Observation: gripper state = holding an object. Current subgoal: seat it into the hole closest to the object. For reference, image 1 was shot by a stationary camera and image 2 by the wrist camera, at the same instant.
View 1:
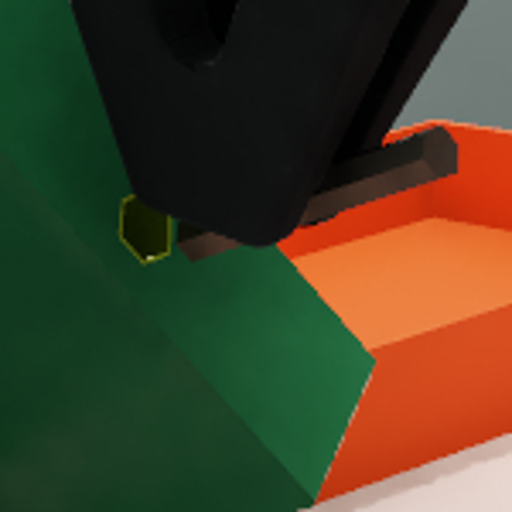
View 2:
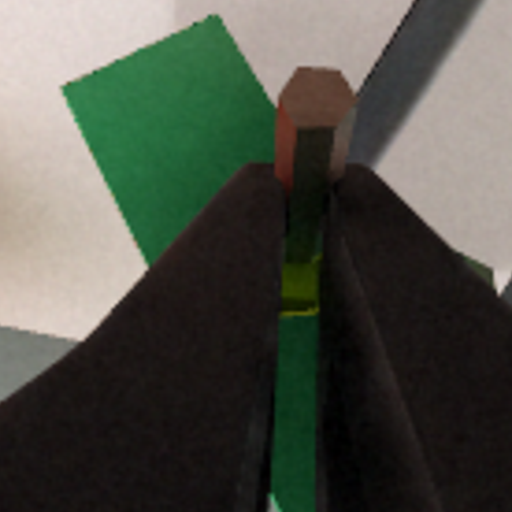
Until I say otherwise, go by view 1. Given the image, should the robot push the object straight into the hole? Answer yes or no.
No. Move the object 2 mm toward the top of the picture. Then slide it straight in.

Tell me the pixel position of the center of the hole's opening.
[146, 226]

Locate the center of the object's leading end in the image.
[193, 238]

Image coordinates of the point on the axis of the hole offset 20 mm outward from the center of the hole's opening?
[324, 163]

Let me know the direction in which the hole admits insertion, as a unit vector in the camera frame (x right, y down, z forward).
[-0.64, 0.26, 0.72]

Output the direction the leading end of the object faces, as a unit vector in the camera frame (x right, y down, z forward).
[-0.62, 0.25, 0.74]

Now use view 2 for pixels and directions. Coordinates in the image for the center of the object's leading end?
[299, 241]

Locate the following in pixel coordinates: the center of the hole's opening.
[295, 282]

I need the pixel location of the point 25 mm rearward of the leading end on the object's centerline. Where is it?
[317, 110]

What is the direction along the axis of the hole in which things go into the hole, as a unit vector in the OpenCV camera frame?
[0.02, 0.49, 0.87]

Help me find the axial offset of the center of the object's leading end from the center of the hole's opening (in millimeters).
5 mm

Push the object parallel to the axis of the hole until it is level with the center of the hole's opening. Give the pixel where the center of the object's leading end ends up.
[298, 258]

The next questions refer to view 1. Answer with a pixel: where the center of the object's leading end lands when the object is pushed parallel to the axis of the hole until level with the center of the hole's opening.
[154, 251]
